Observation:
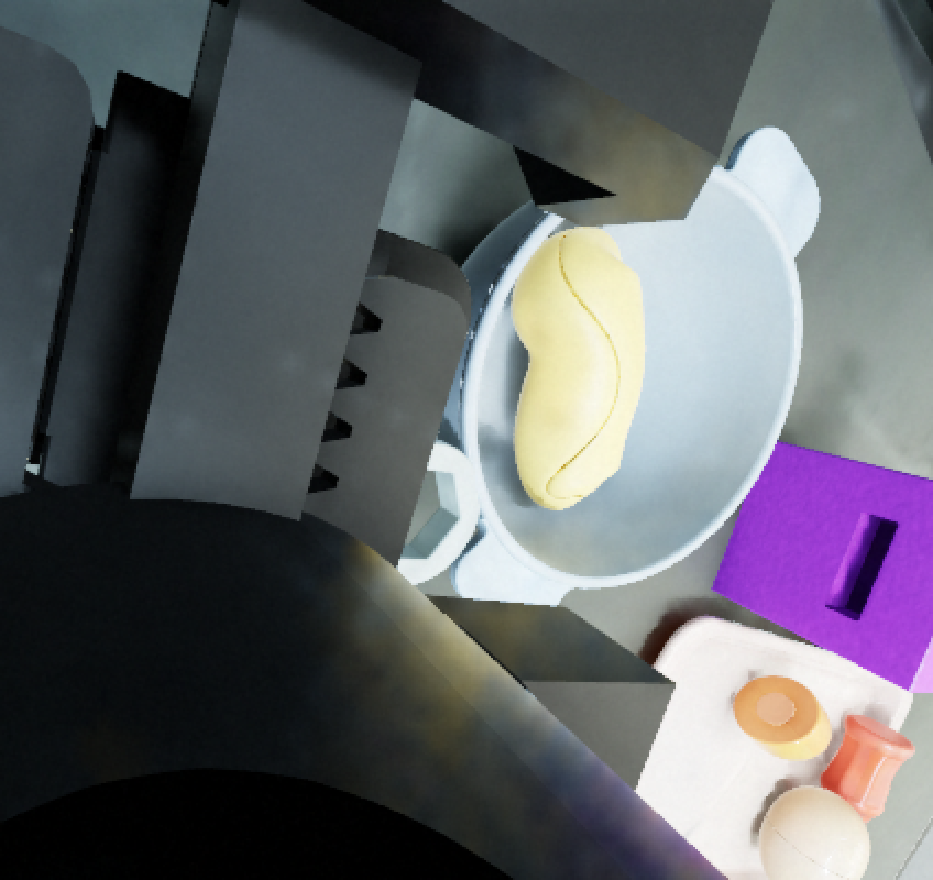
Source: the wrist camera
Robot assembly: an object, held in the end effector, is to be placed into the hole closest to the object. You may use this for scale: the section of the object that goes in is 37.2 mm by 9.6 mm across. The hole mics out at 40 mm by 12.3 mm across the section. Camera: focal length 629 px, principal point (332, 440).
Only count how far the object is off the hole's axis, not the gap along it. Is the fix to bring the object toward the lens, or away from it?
Toward the lens, 1.5 mm.
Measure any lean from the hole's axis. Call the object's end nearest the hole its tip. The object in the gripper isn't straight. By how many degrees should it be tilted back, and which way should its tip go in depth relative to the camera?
7°, tip toward the camera
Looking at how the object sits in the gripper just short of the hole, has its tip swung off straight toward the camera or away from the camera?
Its tip has swung 7° away from the camera.
